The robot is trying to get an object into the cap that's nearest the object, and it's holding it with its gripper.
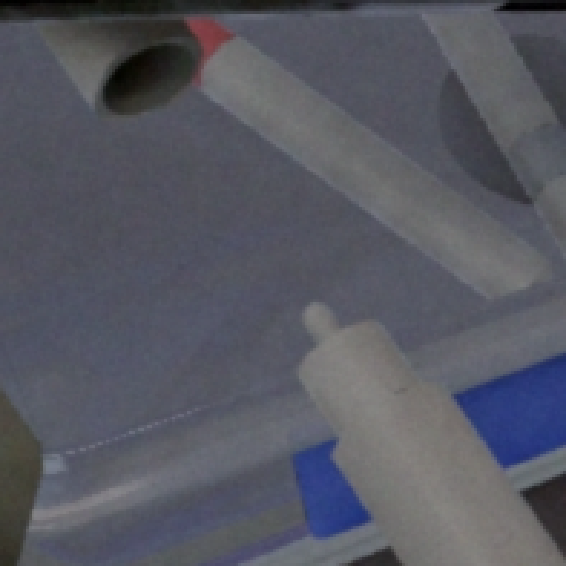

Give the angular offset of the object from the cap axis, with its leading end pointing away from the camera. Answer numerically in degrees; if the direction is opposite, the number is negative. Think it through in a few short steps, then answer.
If it were straight, the object would be seen about 67° from end-on
It's seen about 66° from end-on
Its back end leans 67 - 66 = 1° towards the camera, so its leading end points away from the camera
=> +1
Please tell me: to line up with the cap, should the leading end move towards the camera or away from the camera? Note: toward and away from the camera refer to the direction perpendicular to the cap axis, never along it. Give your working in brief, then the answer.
Leading end at (309, 305), cap at (149, 79)
Gap along the axis ≈ 31.8 mm
Pushed straight in, it lands at (156, 88)
Its miss has a component of 11.1 px away from the camera
Scale that way ≈ 5.04 px/mm
Offset = 11.1 / 5.04 = 2.2 mm
=> towards
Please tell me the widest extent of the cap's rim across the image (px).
102 px
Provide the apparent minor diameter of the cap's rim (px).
56 px
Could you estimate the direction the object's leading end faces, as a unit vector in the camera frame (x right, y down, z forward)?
[-0.58, -0.78, 0.24]
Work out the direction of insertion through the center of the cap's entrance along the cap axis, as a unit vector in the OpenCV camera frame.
[-0.59, -0.78, 0.23]
